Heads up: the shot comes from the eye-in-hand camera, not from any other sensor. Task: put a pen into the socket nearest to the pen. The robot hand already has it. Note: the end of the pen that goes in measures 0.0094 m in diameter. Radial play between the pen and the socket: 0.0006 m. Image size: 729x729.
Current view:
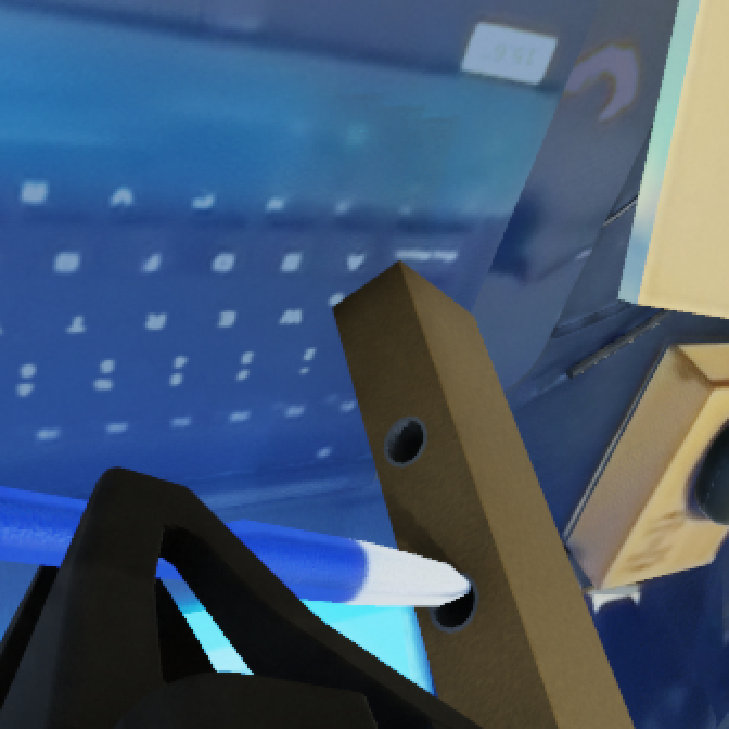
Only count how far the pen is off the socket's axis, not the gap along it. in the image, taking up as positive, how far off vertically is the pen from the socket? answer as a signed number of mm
+3.5 mm
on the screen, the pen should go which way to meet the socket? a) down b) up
a
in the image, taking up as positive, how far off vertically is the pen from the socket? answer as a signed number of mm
+3.5 mm
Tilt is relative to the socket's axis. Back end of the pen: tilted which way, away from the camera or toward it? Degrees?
Away from the camera, 4.5°
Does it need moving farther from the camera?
Yes.
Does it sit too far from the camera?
No.
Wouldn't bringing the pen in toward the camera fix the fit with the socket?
No
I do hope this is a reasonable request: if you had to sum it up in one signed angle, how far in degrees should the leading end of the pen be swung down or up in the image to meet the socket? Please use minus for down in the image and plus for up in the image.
-7.2°
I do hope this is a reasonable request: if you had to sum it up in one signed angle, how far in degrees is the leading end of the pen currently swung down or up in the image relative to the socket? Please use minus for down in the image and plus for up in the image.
+7.2°
